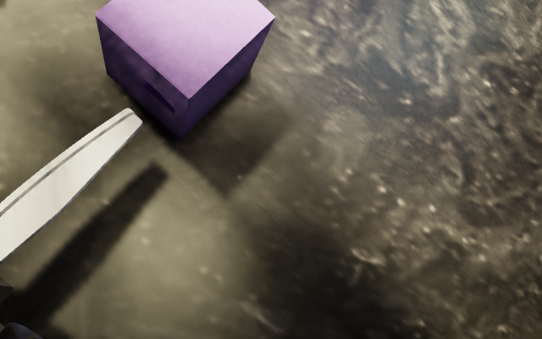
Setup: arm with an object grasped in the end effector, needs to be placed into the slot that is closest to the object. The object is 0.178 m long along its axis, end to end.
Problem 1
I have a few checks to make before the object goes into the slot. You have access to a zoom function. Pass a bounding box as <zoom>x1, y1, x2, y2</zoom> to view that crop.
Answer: <zoom>0, 30, 210, 240</zoom>
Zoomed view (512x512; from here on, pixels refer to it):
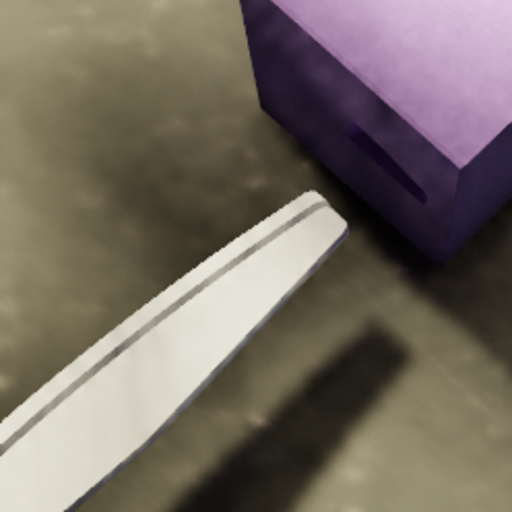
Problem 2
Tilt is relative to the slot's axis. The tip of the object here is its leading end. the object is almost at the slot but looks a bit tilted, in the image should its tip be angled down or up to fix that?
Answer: its tip should be angled up.
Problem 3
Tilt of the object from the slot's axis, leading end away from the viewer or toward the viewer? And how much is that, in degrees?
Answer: away, 3 degrees
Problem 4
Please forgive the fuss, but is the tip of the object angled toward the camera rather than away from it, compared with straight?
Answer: No
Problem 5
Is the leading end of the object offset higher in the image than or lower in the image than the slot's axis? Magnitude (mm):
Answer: 0 mm
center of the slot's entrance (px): (387, 163)
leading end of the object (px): (331, 209)
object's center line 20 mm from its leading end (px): (206, 316)
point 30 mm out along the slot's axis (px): (209, 326)
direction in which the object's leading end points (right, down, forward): [0.61, -0.68, 0.41]
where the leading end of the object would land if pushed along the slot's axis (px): (384, 161)
